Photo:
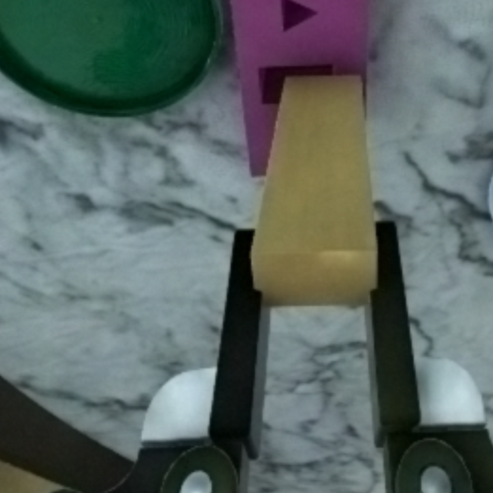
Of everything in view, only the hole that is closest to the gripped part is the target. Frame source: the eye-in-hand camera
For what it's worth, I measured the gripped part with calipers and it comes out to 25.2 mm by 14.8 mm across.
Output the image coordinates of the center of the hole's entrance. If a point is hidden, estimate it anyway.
(297, 84)
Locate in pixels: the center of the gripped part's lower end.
(323, 94)
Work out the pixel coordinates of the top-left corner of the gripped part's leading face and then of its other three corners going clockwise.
(285, 75), (360, 74), (361, 112), (287, 114)
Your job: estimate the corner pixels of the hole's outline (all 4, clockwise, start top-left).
(257, 67), (335, 64), (335, 101), (261, 104)
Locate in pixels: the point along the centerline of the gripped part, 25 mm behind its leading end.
(321, 137)
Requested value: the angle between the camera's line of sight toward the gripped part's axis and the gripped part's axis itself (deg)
30
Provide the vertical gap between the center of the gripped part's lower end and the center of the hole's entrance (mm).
5
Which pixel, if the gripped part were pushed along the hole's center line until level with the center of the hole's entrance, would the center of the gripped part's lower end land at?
(323, 84)
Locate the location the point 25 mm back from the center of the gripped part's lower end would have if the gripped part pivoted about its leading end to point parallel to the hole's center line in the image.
(326, 146)
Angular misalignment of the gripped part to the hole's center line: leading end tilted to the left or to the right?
right
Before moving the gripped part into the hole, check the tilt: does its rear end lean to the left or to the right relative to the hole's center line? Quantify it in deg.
3 degrees left
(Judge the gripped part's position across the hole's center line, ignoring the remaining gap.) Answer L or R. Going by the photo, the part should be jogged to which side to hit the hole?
L
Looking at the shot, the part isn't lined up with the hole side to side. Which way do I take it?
Left
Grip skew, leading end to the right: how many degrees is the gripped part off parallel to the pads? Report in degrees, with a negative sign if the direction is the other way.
2
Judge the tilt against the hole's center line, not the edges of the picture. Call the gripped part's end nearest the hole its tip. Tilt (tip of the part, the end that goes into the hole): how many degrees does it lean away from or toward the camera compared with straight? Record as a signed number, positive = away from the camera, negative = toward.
8°
